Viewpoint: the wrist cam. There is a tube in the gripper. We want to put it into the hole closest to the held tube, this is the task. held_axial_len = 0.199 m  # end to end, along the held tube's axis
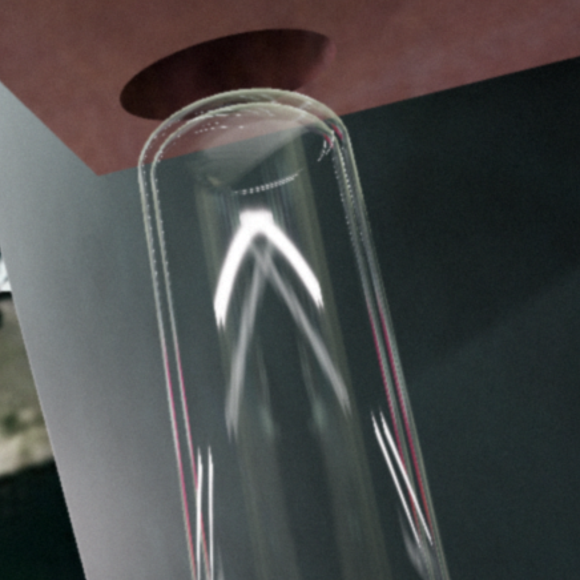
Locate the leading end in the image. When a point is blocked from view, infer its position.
[234, 103]
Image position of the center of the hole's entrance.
[229, 79]
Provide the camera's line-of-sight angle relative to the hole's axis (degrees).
67
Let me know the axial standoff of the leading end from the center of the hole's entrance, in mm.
2
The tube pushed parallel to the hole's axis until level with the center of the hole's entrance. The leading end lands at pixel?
[230, 88]
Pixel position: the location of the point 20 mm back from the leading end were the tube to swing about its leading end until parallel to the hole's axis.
[287, 302]
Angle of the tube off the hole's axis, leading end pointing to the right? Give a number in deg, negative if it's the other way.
4
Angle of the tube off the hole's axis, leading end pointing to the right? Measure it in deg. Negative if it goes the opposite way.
4
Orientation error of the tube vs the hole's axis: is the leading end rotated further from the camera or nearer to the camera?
further
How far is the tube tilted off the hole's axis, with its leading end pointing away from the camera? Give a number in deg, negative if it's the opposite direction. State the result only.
4
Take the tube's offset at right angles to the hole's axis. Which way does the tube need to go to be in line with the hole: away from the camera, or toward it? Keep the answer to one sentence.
It needs to go toward the camera.
